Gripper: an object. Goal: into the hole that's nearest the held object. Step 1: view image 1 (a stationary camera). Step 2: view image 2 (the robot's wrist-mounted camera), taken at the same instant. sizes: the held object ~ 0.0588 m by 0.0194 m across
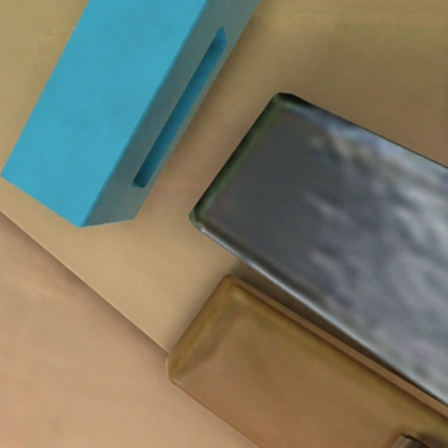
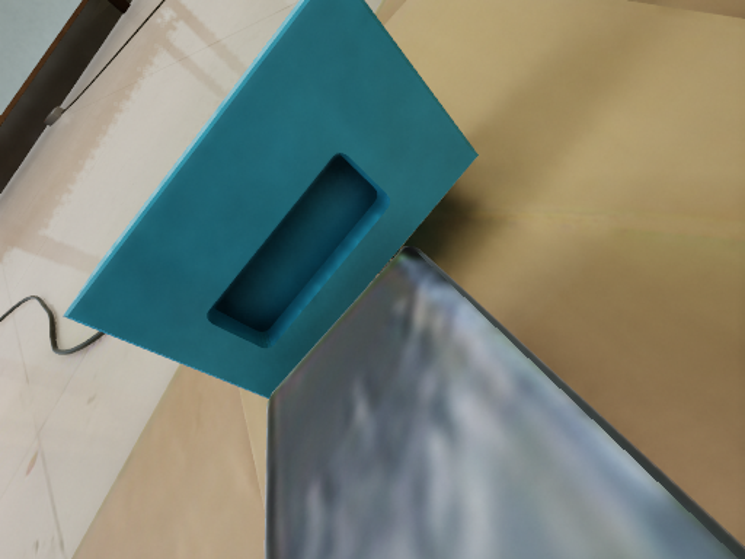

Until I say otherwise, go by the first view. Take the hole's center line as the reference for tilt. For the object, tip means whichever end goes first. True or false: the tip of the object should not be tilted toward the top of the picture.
True

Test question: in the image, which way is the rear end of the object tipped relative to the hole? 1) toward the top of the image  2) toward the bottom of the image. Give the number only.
2

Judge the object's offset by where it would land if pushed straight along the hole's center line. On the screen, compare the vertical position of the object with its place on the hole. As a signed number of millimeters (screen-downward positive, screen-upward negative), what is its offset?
+6.5 mm

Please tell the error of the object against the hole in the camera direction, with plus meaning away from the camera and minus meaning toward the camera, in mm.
+17.7 mm

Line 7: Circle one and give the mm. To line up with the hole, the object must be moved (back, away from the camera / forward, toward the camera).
Forward, toward the camera, 17.7 mm

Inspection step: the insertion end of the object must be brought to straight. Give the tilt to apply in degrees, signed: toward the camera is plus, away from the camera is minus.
7°

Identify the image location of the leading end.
(233, 158)

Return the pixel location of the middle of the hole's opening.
(180, 113)

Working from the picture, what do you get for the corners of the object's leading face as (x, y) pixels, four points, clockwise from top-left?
(276, 89), (280, 100), (195, 219), (185, 217)

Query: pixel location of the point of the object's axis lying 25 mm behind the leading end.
(296, 195)

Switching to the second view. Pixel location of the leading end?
(356, 336)

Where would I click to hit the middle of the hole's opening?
(301, 257)

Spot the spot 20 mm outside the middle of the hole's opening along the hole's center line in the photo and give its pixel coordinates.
(318, 285)

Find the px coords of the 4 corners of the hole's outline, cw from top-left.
(339, 147), (393, 200), (268, 351), (202, 318)

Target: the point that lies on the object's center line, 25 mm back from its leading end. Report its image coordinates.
(380, 397)

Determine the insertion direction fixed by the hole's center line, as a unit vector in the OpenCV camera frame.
[-0.38, -0.40, 0.83]

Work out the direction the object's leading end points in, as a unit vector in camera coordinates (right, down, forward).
[-0.24, -0.40, 0.88]

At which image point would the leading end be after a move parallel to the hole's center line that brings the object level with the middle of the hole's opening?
(333, 299)

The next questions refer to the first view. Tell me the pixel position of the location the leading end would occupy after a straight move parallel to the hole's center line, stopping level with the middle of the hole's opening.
(180, 132)

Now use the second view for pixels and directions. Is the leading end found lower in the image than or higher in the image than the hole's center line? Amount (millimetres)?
16.4 mm lower

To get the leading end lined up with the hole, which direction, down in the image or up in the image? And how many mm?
16.4 mm up
